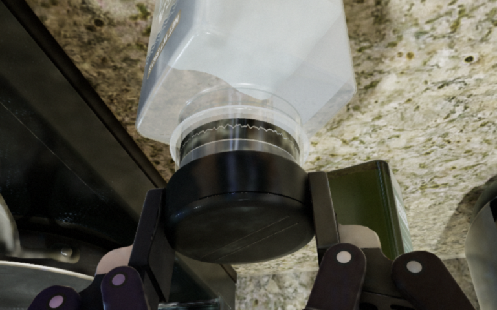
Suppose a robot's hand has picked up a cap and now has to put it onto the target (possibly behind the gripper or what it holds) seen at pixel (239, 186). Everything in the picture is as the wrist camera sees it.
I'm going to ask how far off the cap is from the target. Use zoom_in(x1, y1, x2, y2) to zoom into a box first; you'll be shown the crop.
zoom_in(170, 50, 430, 310)
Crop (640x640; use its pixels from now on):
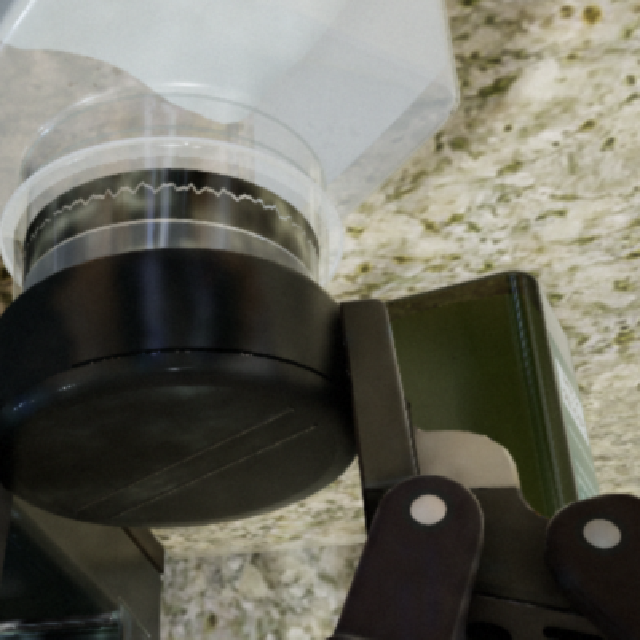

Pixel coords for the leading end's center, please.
(169, 346)

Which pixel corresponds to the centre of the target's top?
(170, 335)

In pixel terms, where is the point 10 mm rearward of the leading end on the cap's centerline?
(172, 403)

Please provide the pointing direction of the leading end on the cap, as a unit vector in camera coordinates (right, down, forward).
[-0.06, -0.83, 0.56]

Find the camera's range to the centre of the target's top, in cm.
18.7 cm

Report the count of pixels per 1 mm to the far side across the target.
3.3

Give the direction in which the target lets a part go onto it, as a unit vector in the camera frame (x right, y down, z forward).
[0.00, -0.83, 0.56]

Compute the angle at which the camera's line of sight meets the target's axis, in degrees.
59.5

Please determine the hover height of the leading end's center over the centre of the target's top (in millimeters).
2

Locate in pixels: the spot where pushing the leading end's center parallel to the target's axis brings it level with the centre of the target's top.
(169, 336)

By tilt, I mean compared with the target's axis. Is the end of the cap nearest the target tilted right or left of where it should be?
left

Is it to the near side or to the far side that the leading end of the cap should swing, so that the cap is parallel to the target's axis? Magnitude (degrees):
0.0°

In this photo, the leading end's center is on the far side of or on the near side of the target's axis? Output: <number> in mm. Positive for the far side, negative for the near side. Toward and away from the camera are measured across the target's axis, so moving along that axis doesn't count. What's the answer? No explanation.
0
